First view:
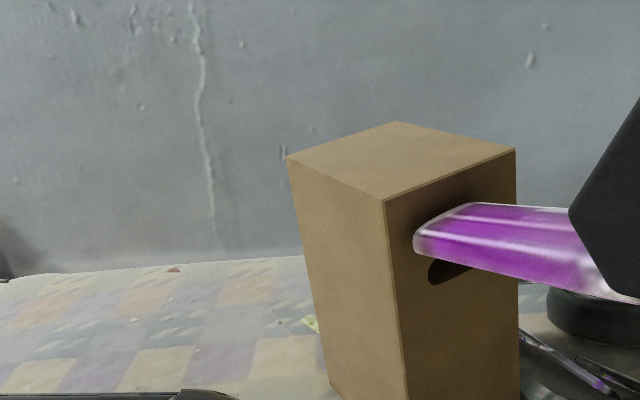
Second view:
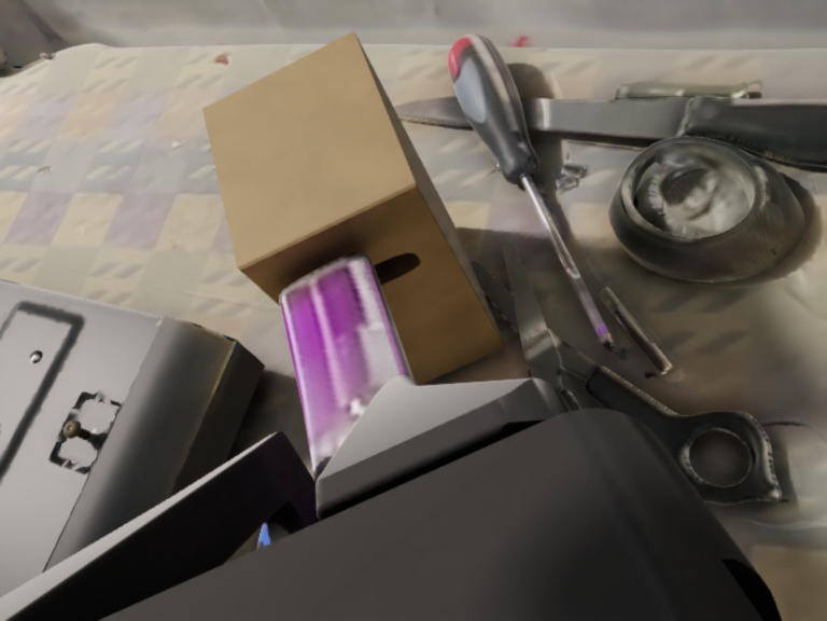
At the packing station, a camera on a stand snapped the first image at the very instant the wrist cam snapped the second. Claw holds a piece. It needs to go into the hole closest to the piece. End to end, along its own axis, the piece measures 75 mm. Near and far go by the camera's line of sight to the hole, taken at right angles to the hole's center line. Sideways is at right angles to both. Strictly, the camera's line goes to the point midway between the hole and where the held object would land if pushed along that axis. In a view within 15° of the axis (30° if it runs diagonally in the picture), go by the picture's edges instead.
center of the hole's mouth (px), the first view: (463, 258)
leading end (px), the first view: (446, 226)
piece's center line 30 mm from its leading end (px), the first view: (551, 241)
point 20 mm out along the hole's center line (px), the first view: (524, 288)
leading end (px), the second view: (323, 277)
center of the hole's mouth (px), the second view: (372, 278)
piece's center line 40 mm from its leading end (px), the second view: (357, 415)
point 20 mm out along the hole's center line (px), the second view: (395, 346)
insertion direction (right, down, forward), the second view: [-0.29, -0.81, 0.51]
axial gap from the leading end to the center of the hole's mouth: 3.7 mm
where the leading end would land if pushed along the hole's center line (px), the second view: (320, 265)
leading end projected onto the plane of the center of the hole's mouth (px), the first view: (436, 222)
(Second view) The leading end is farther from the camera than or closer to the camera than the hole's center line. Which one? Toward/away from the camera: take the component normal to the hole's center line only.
closer
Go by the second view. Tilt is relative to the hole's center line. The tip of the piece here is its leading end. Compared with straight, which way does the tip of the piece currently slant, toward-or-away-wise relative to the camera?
Away from the camera
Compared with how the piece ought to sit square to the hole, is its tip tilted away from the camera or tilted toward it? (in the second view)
Away from the camera
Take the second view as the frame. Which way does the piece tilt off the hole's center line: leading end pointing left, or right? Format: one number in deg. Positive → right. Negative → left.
1.1
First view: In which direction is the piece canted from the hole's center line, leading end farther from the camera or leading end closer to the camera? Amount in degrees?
farther, 6.7 degrees
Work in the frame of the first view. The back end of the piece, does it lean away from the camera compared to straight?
No
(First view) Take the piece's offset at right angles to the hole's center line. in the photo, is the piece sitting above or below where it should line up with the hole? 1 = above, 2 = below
1
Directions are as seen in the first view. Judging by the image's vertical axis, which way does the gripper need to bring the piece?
Down
